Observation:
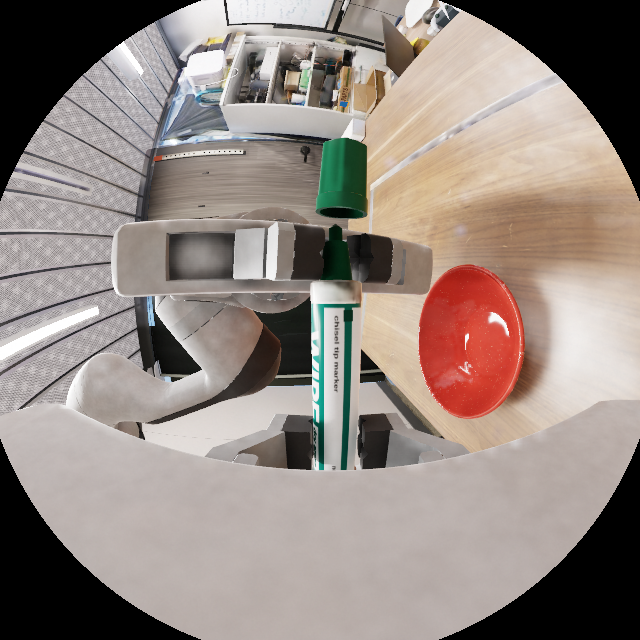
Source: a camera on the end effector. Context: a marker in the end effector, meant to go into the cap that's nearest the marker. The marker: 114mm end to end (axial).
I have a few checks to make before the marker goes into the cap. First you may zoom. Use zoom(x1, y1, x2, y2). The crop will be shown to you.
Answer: zoom(280, 200, 410, 330)
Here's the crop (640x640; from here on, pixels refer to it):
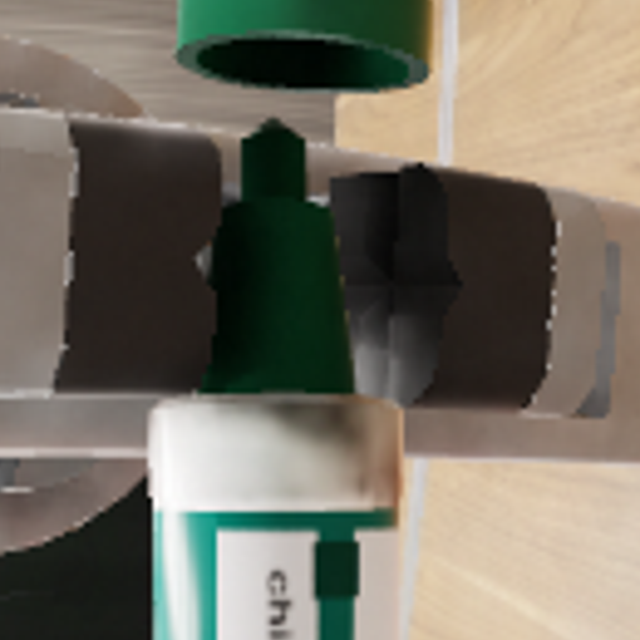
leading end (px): x=272, y=115
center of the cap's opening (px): x=303, y=65
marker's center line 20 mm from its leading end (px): x=276, y=402
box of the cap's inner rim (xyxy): [194, 36, 411, 90]
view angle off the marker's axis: 72 degrees
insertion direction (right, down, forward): [0.06, -0.98, -0.21]
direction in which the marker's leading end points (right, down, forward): [-0.01, -1.00, -0.09]
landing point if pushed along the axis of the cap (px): x=275, y=63
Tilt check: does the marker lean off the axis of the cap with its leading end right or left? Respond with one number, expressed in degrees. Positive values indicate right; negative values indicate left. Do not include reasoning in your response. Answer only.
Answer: -4
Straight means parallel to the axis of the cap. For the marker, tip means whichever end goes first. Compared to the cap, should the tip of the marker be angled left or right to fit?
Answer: Right.
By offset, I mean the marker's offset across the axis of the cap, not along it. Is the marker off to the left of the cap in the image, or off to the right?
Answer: It's off to the left.
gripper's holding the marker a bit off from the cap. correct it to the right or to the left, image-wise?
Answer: to the right
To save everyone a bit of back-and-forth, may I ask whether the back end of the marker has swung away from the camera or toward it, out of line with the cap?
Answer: Toward
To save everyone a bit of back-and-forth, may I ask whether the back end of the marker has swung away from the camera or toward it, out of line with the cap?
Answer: Toward
